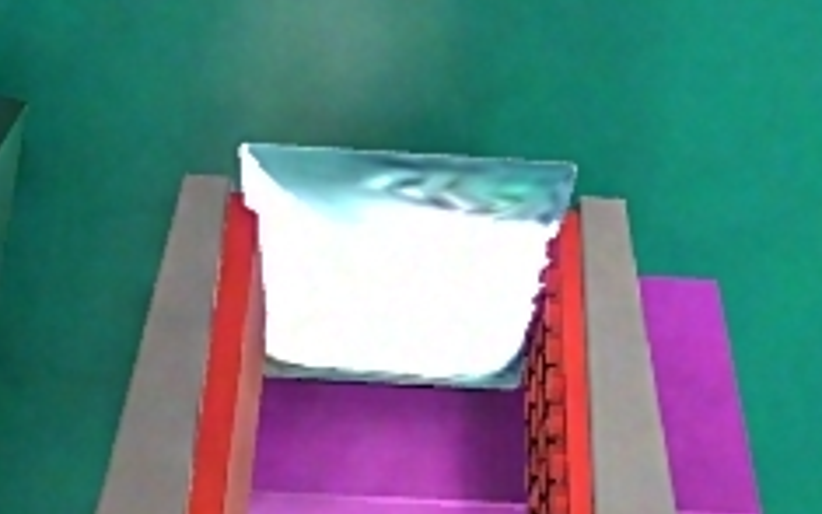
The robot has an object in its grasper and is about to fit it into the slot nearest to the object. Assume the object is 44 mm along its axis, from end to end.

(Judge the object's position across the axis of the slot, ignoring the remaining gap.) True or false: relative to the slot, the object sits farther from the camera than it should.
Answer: False
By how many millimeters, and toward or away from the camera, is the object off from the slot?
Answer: 4 mm toward the camera.
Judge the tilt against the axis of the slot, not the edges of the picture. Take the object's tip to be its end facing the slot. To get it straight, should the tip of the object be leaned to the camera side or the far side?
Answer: Lean it 5.9° to the camera side.
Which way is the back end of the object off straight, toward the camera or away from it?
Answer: Toward the camera, by 5.9°.
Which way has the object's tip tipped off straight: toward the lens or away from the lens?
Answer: Away from the lens, by 5.9°.
